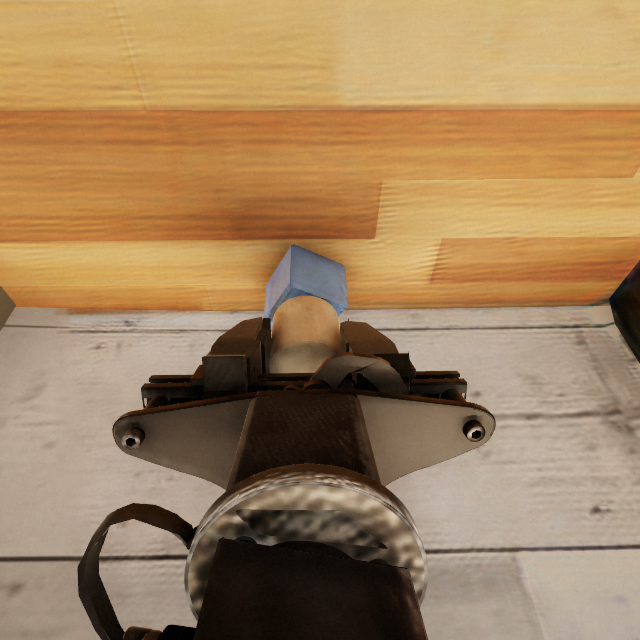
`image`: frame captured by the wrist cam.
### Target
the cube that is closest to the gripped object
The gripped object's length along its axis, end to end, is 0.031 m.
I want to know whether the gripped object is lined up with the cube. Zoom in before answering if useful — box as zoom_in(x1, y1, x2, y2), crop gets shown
zoom_in(210, 230, 410, 430)
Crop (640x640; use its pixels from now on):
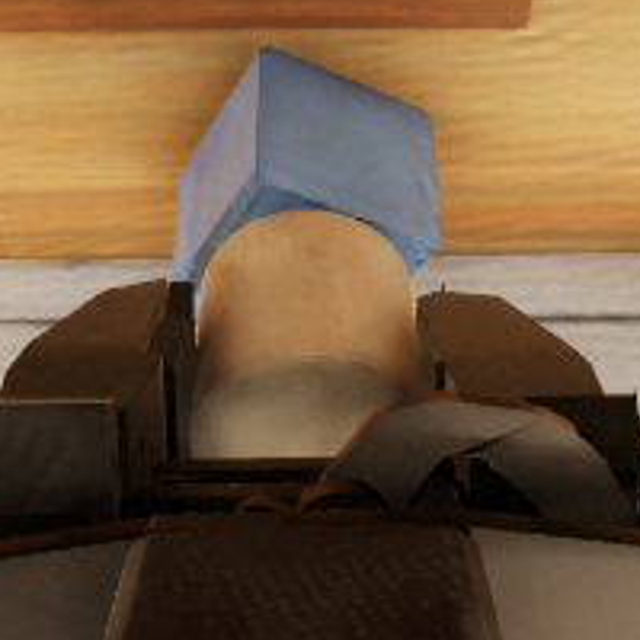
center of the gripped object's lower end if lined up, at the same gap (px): (304, 313)
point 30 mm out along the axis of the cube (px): (304, 449)
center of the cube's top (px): (304, 275)
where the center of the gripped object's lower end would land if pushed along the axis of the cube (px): (306, 253)
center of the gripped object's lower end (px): (306, 291)
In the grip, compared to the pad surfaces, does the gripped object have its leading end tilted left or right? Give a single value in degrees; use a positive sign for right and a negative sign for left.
0
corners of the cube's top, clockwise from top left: (257, 178), (444, 247), (344, 358), (171, 302)
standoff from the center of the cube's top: 0.71 cm
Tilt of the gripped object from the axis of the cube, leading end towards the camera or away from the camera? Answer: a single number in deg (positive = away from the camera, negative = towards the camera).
12
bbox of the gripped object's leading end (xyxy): [201, 205, 410, 369]
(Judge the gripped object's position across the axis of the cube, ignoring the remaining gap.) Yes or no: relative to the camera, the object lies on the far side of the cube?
No
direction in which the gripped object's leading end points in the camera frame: [-0.03, -0.61, 0.79]
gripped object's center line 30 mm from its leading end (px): (308, 444)
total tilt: 12°
